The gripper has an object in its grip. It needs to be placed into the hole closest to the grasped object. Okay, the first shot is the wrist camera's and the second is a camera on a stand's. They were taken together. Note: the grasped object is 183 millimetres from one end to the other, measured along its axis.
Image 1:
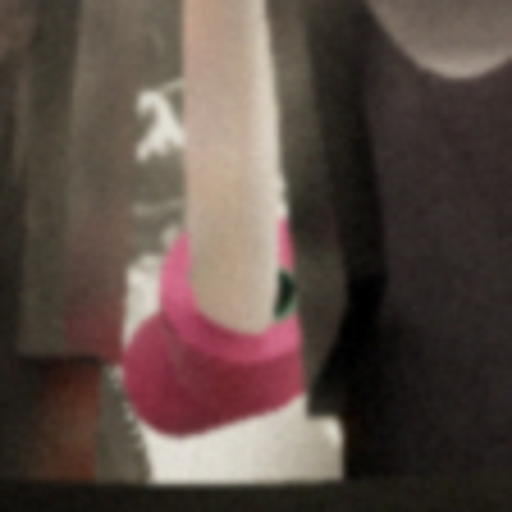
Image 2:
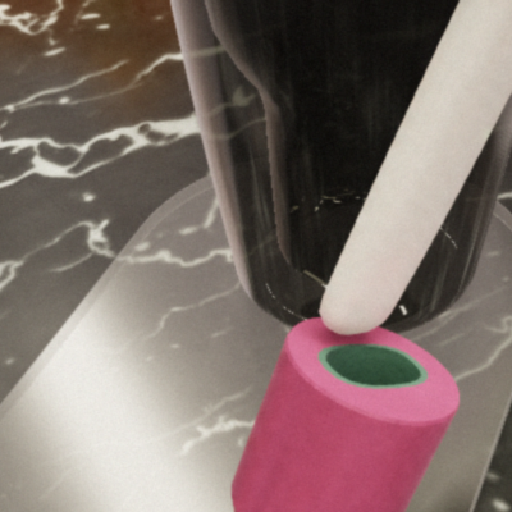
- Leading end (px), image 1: (234, 321)
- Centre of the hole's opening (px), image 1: (245, 284)
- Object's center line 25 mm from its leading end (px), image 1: (233, 253)
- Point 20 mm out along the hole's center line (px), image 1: (243, 237)
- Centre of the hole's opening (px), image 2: (373, 365)
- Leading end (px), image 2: (343, 332)
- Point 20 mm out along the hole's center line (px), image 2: (423, 253)
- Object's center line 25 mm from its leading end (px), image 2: (411, 196)
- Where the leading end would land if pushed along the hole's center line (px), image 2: (340, 339)
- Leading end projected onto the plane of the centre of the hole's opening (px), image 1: (234, 324)
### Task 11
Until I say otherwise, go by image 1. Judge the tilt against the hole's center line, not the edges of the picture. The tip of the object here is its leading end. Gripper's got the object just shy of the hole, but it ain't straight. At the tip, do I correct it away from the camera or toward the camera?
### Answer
Away
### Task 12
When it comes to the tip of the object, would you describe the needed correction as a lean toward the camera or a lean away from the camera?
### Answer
Away
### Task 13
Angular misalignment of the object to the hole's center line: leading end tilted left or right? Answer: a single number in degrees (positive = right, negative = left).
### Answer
-1
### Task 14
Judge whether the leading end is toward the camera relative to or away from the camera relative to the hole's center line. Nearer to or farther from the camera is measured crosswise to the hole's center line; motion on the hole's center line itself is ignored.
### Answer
Toward
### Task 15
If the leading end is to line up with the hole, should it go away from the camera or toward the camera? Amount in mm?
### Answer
Away, 7.3 mm
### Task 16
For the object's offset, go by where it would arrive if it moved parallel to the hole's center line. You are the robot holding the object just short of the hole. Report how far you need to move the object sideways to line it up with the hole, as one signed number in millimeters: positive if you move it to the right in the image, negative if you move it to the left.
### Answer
+2.0 mm
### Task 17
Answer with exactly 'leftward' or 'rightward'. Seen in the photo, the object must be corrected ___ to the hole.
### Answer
rightward
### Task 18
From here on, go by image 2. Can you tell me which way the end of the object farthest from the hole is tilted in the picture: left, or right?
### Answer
Right
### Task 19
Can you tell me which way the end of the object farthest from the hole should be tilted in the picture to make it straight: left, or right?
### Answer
Left
